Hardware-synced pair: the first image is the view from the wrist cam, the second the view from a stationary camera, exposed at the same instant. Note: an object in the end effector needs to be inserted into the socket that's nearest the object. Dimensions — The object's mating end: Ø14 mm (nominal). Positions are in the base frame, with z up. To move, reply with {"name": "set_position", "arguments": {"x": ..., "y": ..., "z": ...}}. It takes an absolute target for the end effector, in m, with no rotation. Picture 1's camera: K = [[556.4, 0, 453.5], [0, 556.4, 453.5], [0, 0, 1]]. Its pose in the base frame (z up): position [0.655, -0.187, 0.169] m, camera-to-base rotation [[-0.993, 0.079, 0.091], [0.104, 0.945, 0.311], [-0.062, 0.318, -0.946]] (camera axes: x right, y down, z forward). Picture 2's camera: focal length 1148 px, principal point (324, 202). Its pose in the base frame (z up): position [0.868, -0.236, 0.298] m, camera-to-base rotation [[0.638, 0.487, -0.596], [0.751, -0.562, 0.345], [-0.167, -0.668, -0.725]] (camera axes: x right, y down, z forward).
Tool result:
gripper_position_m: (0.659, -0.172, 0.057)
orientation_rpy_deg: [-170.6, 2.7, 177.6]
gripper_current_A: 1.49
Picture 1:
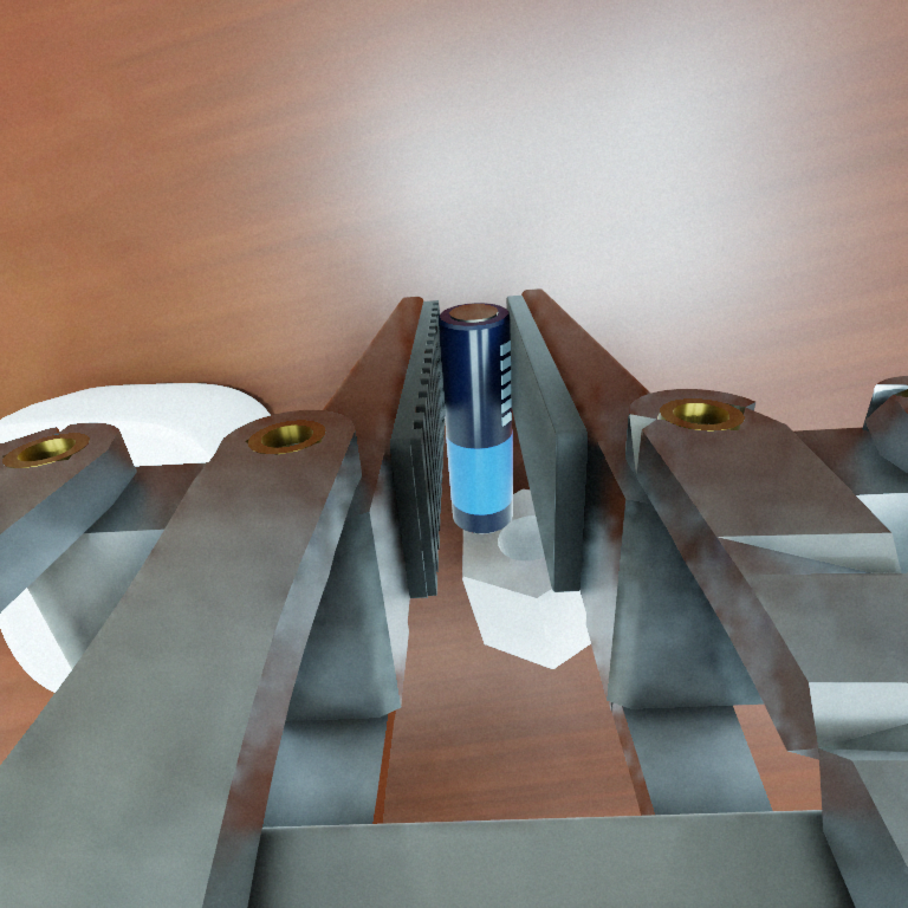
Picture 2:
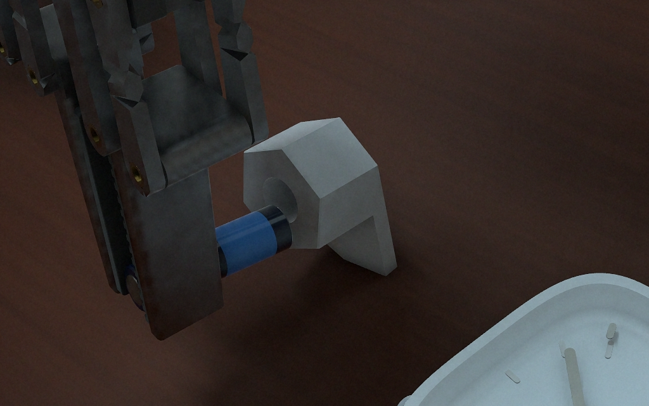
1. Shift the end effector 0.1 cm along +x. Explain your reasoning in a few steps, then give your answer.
Now at (0.659, -0.172, 0.057)
Move by (0.001, 0.000, 0.000)
x: 0.659 + 0.001 = 0.660
y: -0.172 + 0.000 = -0.172
z: 0.057 + 0.000 = 0.057
=> {"name": "set_position", "arguments": {"x": 0.660, "y": -0.172, "z": 0.057}}
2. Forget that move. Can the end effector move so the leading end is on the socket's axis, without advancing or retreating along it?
{"name": "set_position", "arguments": {"x": 0.649, "y": -0.173, "z": 0.057}}
